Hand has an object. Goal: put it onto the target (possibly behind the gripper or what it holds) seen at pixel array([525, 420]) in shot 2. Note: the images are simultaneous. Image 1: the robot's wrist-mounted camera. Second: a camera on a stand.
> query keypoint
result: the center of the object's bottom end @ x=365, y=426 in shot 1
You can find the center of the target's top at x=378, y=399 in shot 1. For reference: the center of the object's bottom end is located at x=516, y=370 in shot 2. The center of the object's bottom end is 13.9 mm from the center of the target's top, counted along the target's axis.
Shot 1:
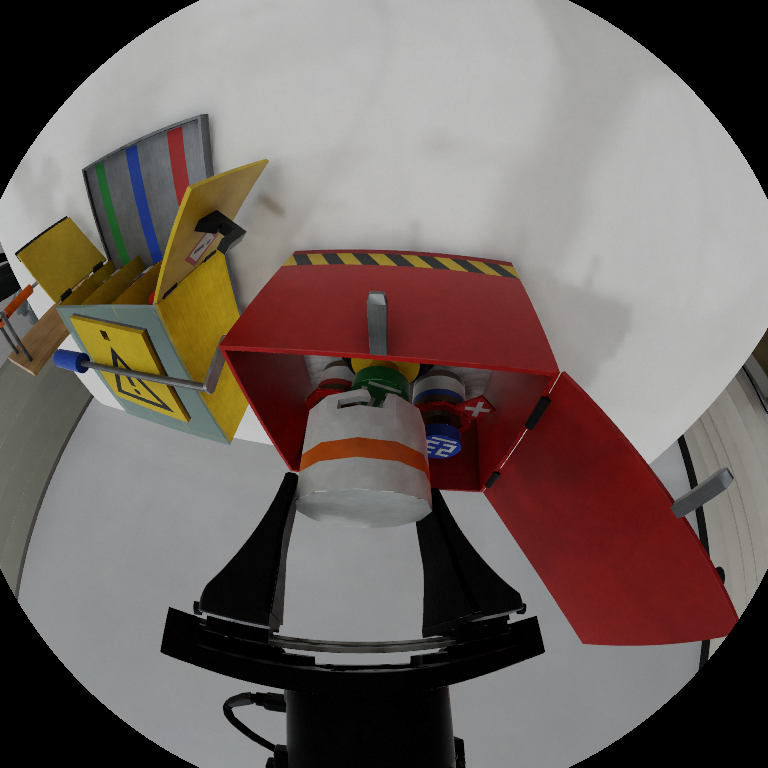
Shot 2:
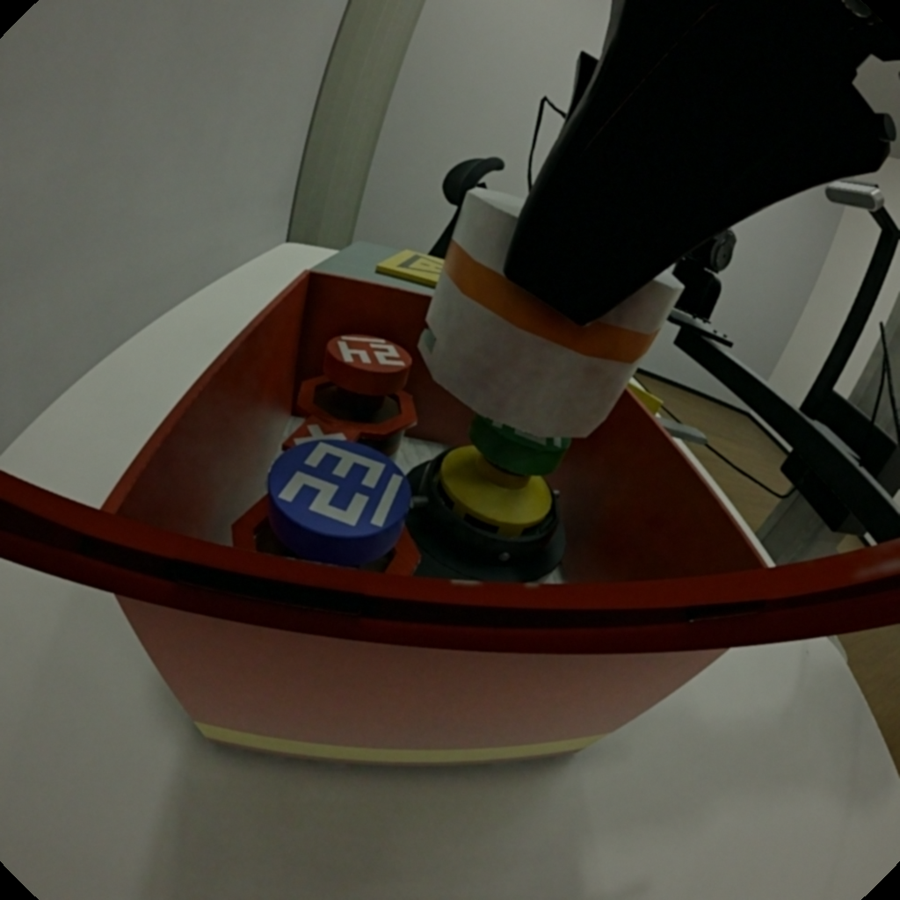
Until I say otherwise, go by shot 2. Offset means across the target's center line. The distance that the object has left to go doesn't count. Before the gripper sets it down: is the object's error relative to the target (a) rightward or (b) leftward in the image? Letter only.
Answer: b
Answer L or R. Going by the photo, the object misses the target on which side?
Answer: L
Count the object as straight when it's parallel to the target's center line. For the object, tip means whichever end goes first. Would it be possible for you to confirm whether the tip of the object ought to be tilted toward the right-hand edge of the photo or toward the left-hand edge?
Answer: It ought to be tilted toward the right-hand edge.
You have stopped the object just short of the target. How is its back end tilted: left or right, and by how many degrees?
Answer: Right, 3°
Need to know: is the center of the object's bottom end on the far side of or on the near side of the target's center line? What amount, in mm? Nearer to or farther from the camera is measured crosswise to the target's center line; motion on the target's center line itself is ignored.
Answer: far side, 2 mm
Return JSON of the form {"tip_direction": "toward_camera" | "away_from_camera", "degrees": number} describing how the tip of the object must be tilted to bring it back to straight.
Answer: {"tip_direction": "toward_camera", "degrees": 7}
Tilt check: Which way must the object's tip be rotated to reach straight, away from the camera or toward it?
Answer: The tip must be rotated 7° toward the camera.
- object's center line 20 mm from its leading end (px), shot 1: x=364, y=459
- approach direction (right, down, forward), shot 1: [0.13, -0.74, 0.66]
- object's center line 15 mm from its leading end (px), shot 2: x=534, y=330
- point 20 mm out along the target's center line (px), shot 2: x=548, y=366
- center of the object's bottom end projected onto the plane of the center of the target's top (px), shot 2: x=501, y=407
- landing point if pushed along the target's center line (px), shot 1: x=369, y=406
